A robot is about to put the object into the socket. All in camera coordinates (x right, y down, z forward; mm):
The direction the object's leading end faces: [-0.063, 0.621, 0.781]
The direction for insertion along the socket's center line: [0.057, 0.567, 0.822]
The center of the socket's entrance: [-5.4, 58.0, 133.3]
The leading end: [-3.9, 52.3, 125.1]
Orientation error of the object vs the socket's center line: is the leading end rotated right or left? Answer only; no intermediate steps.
Left

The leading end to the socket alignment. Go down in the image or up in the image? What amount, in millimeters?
0.0 mm

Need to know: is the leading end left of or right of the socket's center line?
Right

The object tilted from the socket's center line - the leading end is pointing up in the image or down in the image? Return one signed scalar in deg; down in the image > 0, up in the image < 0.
+3.9
